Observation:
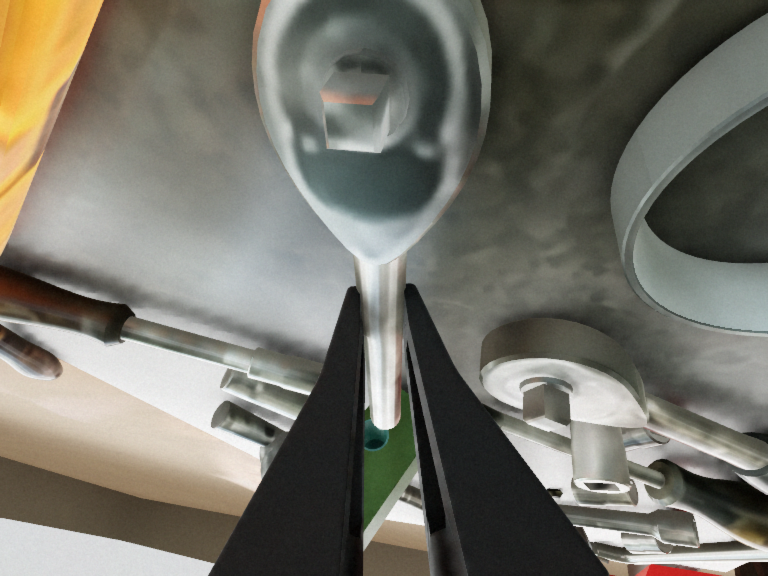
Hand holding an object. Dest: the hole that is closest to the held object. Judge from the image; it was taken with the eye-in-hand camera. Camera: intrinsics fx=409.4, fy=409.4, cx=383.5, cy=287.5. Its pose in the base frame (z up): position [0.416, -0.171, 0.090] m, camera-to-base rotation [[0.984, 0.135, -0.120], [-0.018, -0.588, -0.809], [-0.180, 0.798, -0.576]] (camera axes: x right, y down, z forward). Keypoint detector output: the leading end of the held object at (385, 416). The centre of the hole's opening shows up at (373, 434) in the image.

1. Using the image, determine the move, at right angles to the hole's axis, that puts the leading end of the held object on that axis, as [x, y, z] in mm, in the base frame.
[-7.7, 0.0, -3.3]

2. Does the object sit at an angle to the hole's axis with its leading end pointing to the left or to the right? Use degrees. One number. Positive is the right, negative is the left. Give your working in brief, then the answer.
Leading end at (385, 416)
50 mm back along its center line: (383, 349)
If it were straight, that would be at (383, 364)
The difference has a component of 1.8 px to the right
At about 3.06 px/mm, that's 1.8 / 3.06 = 0.6 mm
Its tail end leans asin(0.6 / 50) = 1° that way, so its leading end points to the left
Final answer: -1

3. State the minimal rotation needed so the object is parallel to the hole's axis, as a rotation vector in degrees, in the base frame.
[6, 0, -1]

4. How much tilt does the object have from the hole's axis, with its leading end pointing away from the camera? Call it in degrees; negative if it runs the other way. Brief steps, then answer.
If it were straight, the object would be seen about 19° from end-on
It's seen about 25° from end-on
Its tail end leans 25 - 19 = 6° further from the camera, so its leading end points nearer to the camera
Final answer: -6

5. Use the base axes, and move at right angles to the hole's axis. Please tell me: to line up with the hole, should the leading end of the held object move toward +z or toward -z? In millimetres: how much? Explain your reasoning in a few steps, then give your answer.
Move to the right ≈ -6.5 mm, along [0.96, 0.00, -0.28]
Move further from the camera ≈ 5.2 mm, along [-0.28, 0.00, -0.96]
z: -6.5 × -0.28 + 5.2 × -0.96 = -3.2 mm
Final answer: 3.2 mm -z

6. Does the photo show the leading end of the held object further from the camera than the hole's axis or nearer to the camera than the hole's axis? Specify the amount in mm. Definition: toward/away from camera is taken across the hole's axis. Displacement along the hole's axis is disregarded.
5.2 mm nearer

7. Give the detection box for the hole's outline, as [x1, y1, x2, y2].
[358, 420, 387, 449]

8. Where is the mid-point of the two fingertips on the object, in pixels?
(381, 295)

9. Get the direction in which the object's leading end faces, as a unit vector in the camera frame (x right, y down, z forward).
[0.02, 0.67, 0.74]

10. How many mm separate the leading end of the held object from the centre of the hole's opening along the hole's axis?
41.1 mm

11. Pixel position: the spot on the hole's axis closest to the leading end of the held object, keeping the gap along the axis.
(369, 405)

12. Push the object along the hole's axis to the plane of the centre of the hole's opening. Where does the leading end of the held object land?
(386, 443)

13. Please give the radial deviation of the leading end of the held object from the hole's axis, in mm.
8.3
